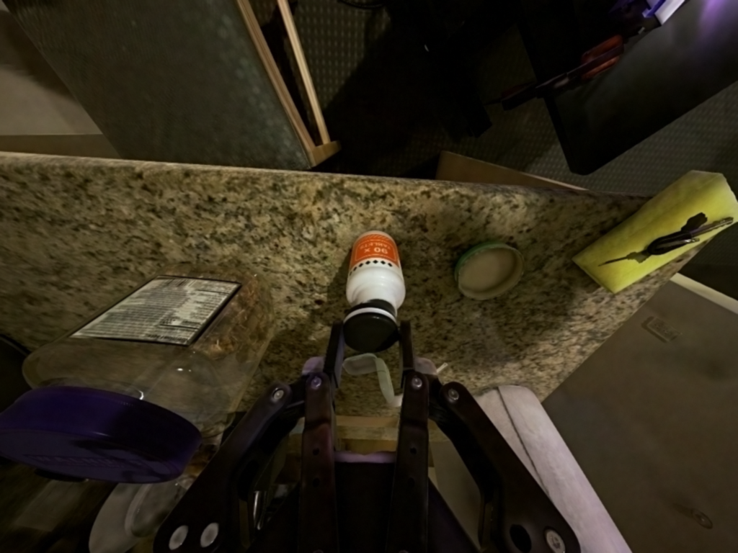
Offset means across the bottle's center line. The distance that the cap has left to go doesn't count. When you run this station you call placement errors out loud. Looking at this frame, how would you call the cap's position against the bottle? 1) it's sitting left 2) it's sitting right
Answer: 1
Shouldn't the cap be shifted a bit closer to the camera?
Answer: Yes
